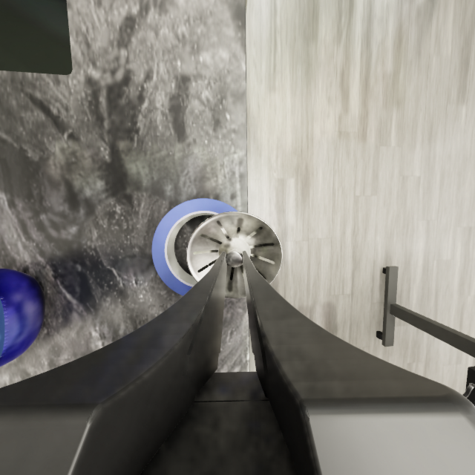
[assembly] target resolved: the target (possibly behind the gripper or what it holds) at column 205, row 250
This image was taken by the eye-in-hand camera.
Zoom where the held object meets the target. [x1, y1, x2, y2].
[90, 150, 350, 410]
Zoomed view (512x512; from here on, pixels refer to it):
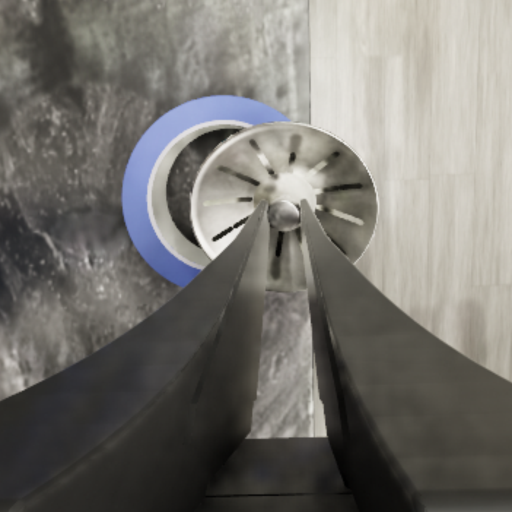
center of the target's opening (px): (226, 198)
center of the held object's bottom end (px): (284, 200)
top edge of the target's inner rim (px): (225, 124)
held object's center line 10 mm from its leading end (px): (284, 209)
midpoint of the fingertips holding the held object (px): (282, 204)
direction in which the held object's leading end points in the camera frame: [0.00, -0.35, 0.94]
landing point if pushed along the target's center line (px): (282, 195)
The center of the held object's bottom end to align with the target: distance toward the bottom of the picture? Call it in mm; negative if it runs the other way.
0.8
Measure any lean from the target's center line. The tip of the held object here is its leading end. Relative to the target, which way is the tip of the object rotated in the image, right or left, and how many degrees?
Right, 4.8 degrees
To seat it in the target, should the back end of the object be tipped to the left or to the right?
right
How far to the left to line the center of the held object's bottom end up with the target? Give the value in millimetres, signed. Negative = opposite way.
29.8
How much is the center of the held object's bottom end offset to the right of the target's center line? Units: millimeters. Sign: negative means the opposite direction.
29.8
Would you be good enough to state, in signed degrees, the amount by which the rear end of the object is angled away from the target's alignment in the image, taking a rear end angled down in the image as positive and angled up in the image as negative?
+16.3°
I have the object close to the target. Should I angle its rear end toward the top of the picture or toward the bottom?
Top
